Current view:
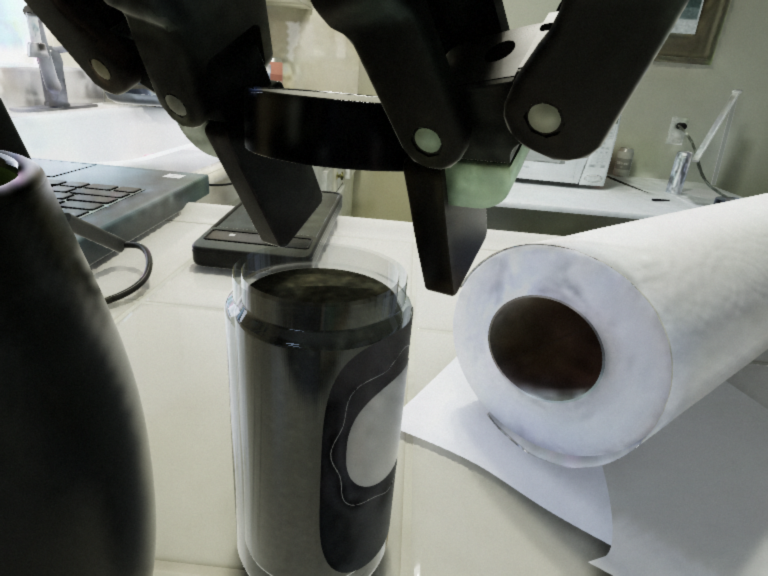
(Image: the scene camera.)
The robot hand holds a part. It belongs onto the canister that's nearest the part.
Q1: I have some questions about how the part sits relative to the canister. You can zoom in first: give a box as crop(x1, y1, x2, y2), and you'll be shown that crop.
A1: crop(120, 0, 530, 410)
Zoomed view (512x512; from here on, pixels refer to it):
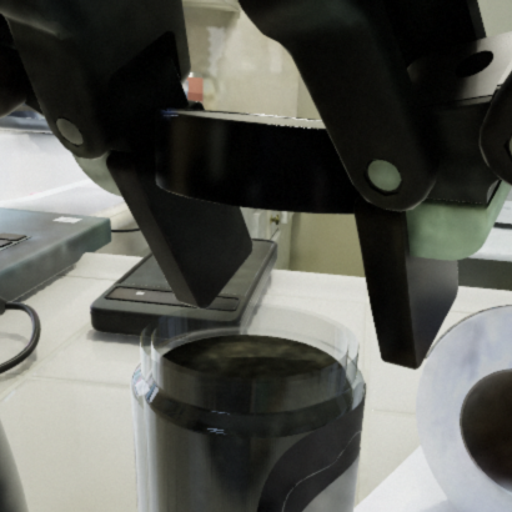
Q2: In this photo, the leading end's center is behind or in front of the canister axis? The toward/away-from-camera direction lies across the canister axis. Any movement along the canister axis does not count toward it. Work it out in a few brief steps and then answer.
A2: Leading end at x=286, y=190, canister at x=251, y=363
Gap along the axis ≈ 30.9 mm
Pushed straight on, it lands at x=279, y=351
Its miss has a component of 13.4 px away from the viewer
Scale that way ≈ 2.06 px/mm
Offset = 13.4 / 2.06 = 6.5 mm
=> Behind
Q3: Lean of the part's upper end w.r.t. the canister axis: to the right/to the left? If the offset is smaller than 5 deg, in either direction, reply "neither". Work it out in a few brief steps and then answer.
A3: Leading end at x=286, y=190
10 mm back along its center line: x=290, y=131
If it were straight, that would be at x=289, y=131
The difference has a component of 0.7 px to the right
At about 5.86 px/mm, that's 0.7 / 5.86 = 0.1 mm
Its upper end leans asin(0.1 / 10) = 1° that way, so its leading end points to the left
=> neither
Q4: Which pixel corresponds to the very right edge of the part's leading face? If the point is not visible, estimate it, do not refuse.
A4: x=410, y=200
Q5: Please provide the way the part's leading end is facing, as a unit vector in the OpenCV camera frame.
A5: [-0.09, 0.92, 0.38]
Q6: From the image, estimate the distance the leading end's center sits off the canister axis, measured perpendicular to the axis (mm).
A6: 8.3 mm
